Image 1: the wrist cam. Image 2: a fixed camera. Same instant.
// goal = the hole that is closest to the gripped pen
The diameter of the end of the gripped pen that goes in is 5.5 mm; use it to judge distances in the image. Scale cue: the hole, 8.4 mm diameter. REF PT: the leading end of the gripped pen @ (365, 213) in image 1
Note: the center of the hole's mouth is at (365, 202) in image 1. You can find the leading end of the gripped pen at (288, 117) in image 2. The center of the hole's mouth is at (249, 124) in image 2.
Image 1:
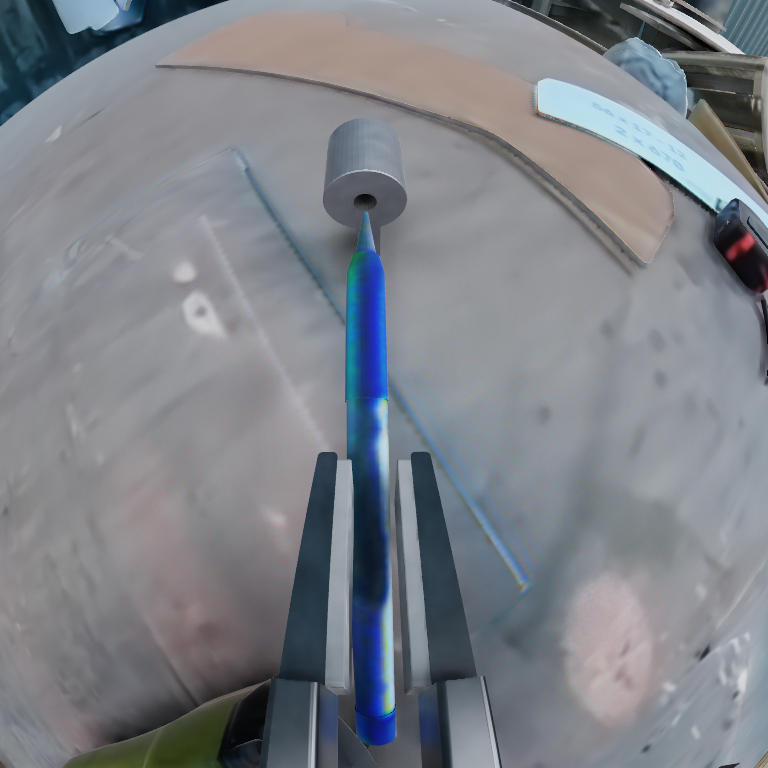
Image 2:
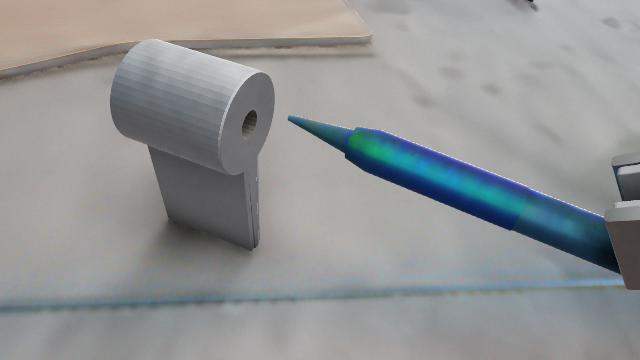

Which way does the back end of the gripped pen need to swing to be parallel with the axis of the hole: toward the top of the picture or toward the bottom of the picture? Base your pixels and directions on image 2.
up
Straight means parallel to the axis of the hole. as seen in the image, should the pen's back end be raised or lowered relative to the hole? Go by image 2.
it should be raised.
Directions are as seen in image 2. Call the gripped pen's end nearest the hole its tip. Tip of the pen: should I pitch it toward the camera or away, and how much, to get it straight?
Away, 2°
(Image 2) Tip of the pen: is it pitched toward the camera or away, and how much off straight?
Toward, 2°
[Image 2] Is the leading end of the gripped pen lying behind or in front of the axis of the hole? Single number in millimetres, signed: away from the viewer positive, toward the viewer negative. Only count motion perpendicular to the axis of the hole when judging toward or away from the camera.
-4.0
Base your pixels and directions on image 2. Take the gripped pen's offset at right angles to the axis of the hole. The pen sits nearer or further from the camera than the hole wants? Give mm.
Nearer, 4.0 mm.
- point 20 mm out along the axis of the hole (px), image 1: (365, 243)
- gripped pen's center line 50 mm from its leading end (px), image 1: (366, 355)
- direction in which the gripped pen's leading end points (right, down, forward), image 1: [-0.02, -0.97, 0.25]
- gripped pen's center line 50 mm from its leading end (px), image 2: (468, 188)
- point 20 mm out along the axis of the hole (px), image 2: (313, 146)
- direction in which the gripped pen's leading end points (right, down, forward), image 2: [-0.89, -0.38, 0.24]
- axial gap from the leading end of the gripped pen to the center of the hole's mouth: 12.2 mm
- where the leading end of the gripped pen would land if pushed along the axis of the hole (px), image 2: (249, 104)
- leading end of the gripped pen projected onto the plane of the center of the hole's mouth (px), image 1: (365, 189)
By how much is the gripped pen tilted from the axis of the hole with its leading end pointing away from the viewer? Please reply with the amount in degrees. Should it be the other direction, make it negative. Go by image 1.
-4
